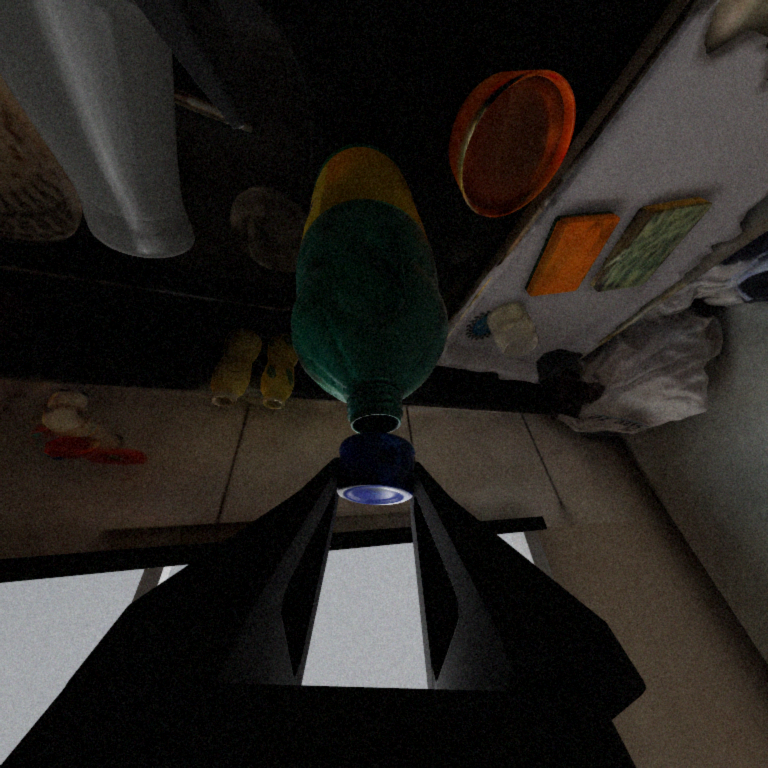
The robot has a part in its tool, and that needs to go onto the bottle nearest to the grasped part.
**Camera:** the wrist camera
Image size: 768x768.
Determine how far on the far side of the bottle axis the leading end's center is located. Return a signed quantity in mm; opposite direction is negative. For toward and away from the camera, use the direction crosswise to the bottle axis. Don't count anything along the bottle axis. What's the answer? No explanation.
-8.7

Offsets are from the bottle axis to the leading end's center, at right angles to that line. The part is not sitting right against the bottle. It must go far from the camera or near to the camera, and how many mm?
Far from the camera, by 8.7 mm.

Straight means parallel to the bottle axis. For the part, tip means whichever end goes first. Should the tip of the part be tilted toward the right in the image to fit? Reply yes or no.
no

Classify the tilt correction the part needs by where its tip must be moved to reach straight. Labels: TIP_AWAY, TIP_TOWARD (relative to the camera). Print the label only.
TIP_TOWARD

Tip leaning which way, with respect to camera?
Away from the camera.
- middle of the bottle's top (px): (376, 425)
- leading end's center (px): (377, 449)
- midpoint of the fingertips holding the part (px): (376, 469)
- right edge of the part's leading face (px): (414, 450)
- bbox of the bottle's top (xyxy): [350, 413, 401, 435]
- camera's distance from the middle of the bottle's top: 13.0 cm
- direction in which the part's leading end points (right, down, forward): [0.03, -0.77, 0.64]

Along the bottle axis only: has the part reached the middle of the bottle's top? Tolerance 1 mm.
no
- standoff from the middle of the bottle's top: 16.1 mm
